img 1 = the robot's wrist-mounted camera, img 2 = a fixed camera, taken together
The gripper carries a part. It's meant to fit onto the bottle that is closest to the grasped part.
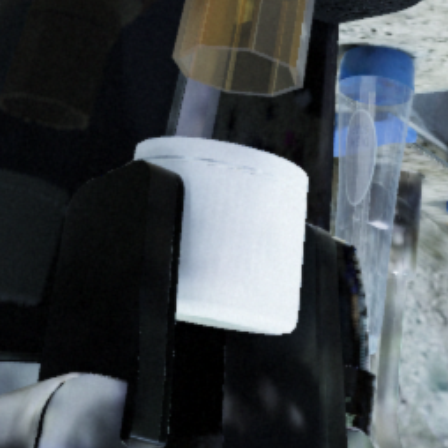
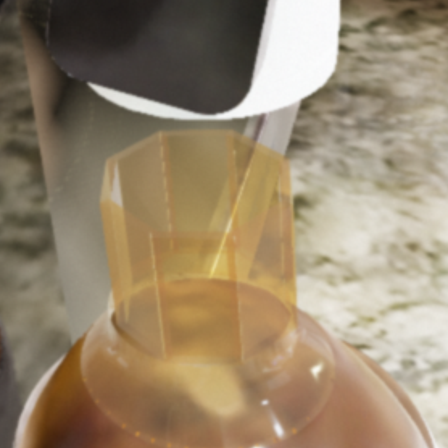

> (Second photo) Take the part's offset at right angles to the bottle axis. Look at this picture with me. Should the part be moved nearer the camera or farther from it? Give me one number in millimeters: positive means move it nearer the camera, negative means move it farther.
+1 mm

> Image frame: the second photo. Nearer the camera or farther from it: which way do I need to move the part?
Nearer the camera.

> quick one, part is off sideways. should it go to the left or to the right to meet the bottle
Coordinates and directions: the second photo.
to the left

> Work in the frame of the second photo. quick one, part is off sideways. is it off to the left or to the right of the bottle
to the right
